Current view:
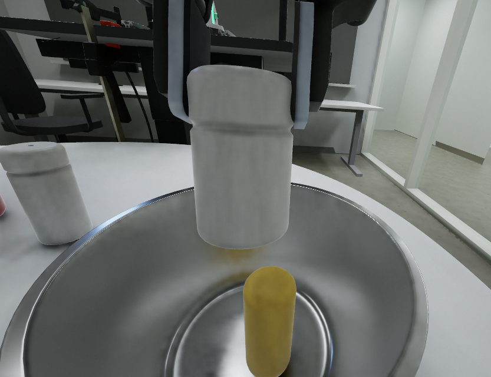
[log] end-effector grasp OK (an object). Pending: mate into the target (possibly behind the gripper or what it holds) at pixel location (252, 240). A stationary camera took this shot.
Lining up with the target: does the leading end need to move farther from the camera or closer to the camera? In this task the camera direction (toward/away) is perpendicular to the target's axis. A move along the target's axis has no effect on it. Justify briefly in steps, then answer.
Leading end at (245, 228), target at (252, 240)
Gap along the axis ≈ 11.6 mm
Pushed straight in, it lands at (245, 250)
Its miss has a component of 8.8 px closer to the camera
Scale that way ≈ 1.38 px/mm
Offset = 8.8 / 1.38 = 6.4 mm
=> farther
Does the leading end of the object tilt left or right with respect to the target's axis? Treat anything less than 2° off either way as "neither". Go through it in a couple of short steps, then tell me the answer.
Leading end at (245, 228)
50 mm back along its center line: (243, 104)
If it were straight, that would be at (240, 104)
The difference has a component of 2.9 px right
At about 2.95 px/mm, that's 2.9 / 2.95 = 1.0 mm
Its back end leans asin(1.0 / 50) = 1° that way, so its leading end points left
=> neither
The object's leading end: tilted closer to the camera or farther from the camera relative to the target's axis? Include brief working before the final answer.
If it were straight, the object would be seen about 56° from end-on
It's seen about 63° from end-on
Its back end leans 63 - 56 = 7° farther from the camera, so its leading end points closer to the camera
=> closer
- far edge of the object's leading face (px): (245, 212)
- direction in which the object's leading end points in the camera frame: [-0.06, 0.96, 0.28]
